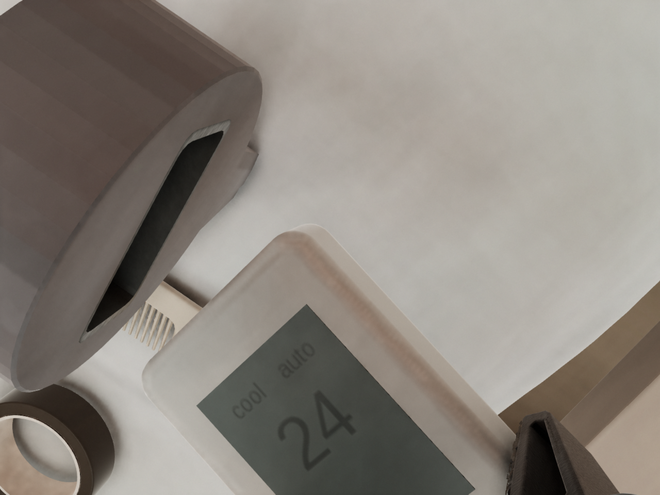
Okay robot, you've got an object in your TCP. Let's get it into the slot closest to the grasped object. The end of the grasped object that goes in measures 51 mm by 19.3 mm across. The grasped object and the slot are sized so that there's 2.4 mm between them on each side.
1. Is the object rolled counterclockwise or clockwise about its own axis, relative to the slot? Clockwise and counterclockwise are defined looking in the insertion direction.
Clockwise
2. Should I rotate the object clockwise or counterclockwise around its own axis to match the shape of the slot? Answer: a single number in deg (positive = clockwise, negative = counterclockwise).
-7
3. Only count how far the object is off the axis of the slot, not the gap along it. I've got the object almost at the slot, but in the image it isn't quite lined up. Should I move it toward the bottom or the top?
top
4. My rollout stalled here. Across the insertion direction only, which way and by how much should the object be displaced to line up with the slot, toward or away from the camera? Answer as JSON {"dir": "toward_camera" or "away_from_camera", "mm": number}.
{"dir": "away_from_camera", "mm": 15}
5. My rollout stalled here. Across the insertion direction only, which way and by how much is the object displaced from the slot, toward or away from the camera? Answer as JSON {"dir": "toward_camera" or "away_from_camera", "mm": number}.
{"dir": "toward_camera", "mm": 15}
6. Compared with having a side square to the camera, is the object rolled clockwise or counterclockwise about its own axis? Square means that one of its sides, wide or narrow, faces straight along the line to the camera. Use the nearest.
Counterclockwise
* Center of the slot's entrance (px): x=154, y=232
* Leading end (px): x=221, y=294
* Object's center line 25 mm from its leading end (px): x=299, y=380
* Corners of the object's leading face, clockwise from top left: x=132, y=374, x=283, y=227, x=307, y=217, x=171, y=349
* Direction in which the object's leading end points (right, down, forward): [-0.68, -0.74, 0.04]
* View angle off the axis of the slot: 76°
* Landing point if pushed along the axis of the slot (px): x=133, y=233
